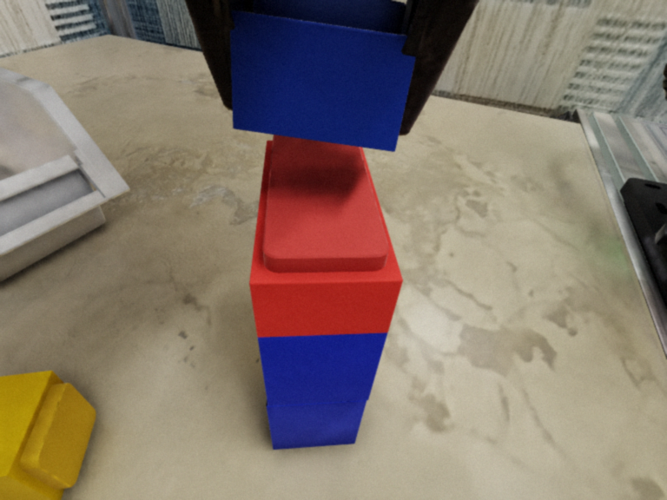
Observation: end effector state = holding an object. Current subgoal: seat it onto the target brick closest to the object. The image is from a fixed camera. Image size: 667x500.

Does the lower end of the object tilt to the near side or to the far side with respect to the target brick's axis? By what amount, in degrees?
near side, 10 degrees
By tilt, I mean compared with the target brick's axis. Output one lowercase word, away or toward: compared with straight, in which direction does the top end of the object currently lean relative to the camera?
away
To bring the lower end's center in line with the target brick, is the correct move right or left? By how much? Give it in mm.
0 mm
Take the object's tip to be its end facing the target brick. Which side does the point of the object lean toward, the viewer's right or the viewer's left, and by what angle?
The viewer's left, 4°
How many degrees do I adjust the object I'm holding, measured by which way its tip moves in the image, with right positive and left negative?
4°
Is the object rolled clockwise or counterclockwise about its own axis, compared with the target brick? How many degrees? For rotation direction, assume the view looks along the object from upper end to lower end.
clockwise, 9 degrees
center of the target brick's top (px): (320,179)
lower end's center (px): (321,122)
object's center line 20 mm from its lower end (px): (332,20)
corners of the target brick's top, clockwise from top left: (273,130), (356,131), (393,255), (260,257)
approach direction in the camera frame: [-0.06, 0.73, 0.68]
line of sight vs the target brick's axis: 59 degrees
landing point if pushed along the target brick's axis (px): (319,179)
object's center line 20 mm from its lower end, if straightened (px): (325,21)
